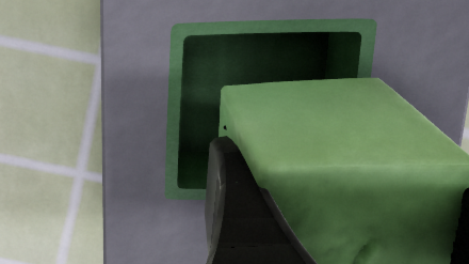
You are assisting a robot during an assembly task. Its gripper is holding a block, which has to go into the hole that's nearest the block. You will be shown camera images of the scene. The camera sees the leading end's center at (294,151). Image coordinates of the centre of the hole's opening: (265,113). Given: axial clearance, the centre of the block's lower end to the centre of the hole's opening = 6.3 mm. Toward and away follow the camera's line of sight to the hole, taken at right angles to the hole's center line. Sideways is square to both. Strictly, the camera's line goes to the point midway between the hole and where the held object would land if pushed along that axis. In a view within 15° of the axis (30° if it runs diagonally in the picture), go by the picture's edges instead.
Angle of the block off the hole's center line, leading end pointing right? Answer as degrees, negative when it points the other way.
-2
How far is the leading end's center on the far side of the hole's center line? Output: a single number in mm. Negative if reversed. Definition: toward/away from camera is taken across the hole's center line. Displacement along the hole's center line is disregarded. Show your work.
Leading end at (294,151), hole at (265,113)
Gap along the axis ≈ 6.3 mm
Pushed straight in, it lands at (287,139)
Its miss has a component of 33.4 px away from the camera
Scale that way ≈ 3.93 px/mm
Offset = 33.4 / 3.93 = 8.5 mm
=> 8.5
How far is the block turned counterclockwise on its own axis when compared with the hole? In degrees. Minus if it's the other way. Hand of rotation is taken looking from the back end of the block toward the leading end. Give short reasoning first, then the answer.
Across its leading end, its midline runs from (216,153) to (372,149)
Matched to the hole, that would run from (216,152) to (372,150)
So it's rolled about 1° counterclockwise
=> 1
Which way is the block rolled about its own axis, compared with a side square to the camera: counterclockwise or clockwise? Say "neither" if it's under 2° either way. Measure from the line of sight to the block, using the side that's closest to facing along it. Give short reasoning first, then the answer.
Across its leading end, its midline runs from (216,153) to (372,149)
Square to the camera, that would run from (228,191) to (363,109)
So it's rolled about 34° clockwise
=> Clockwise
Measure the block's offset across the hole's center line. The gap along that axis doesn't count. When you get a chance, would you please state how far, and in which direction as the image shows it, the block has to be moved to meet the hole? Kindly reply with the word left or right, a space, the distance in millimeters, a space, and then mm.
left 1.3 mm
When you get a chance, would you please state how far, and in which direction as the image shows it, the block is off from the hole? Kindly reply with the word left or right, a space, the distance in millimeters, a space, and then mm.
right 1.3 mm
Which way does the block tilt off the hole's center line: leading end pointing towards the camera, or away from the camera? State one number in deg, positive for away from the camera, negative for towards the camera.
-4
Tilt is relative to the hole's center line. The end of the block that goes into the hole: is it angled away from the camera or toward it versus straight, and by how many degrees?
Toward the camera, 4°
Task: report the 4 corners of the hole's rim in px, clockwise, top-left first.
(181,30), (362,31), (344,191), (177,188)
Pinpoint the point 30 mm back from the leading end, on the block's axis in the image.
(350,233)
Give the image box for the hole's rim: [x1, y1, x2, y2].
[177, 30, 362, 191]
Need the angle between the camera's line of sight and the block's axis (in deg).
33°
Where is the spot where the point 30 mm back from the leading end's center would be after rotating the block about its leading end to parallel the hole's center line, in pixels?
(341,227)
